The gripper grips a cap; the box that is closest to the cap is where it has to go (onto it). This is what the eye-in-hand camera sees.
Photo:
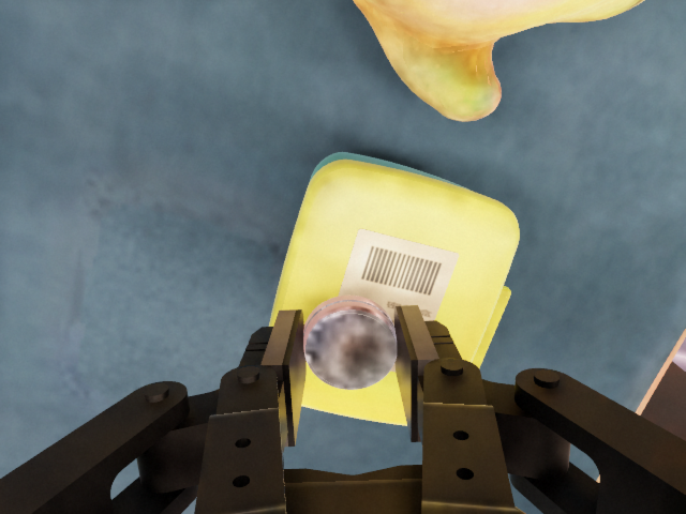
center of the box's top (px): (388, 316)
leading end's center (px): (349, 337)
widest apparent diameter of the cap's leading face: 93 px
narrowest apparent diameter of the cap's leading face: 82 px
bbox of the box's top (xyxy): [274, 187, 512, 422]
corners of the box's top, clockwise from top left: (331, 187), (512, 235), (435, 422), (274, 390)
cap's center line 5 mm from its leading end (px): (349, 345)
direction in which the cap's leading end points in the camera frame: [0.00, -0.34, 0.94]
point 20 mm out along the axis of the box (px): (398, 347)
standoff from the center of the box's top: 11.8 mm
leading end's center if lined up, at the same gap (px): (394, 333)
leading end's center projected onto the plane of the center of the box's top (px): (346, 319)
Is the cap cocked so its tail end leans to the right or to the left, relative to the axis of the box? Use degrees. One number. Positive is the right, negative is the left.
-4
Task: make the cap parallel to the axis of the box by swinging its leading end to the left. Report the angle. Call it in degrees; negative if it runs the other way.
4
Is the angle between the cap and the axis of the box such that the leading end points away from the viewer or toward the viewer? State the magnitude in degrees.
1° away
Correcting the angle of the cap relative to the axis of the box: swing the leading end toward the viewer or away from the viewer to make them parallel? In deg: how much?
1° toward
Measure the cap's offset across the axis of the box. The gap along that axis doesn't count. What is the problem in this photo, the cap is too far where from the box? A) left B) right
A
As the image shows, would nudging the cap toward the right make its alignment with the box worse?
No
